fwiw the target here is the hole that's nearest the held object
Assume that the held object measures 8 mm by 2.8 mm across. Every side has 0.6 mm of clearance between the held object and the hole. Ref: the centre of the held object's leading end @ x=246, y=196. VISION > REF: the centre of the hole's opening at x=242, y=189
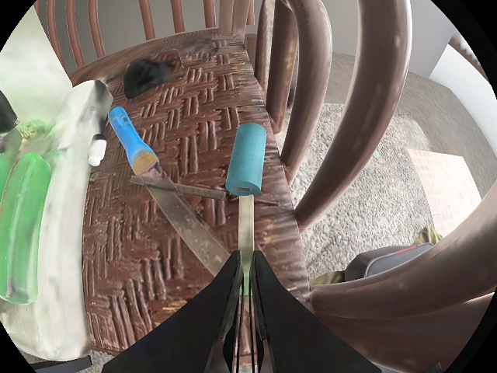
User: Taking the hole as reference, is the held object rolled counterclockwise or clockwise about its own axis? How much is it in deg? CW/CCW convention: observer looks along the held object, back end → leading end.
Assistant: Can't tell exactly from this view: probably between 17° clockwise and 18° counterclockwise. A closer look or another angle would help.

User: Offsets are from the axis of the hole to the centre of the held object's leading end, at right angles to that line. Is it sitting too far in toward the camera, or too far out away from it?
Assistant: Too far out away from it

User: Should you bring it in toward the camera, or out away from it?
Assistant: In toward the camera

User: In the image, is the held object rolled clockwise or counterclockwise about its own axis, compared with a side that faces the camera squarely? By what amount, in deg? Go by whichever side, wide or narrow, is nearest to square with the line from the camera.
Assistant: Hard to tell from this view: probably between 6° counterclockwise and 40° counterclockwise. I'd look again from closer, or from another side.

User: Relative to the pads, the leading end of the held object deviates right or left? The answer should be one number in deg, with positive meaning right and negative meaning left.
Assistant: 0

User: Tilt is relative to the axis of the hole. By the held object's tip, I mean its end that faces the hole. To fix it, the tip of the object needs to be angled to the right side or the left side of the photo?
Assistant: It needs to be angled to the right side.

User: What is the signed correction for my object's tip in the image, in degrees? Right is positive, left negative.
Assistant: 7°

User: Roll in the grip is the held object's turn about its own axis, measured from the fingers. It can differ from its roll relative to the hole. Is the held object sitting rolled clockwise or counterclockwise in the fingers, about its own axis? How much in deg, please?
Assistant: Can't tell exactly from this view: probably between 11° clockwise and 24° counterclockwise. I'd look again from closer, or from another side.
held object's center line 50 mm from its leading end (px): x=246, y=283
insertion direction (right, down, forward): [0.13, -0.88, 0.45]
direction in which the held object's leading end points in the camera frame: [0.00, -0.90, 0.45]
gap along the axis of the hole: 3.1 mm
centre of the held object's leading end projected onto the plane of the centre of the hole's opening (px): x=247, y=191
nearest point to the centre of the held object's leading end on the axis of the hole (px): x=241, y=193
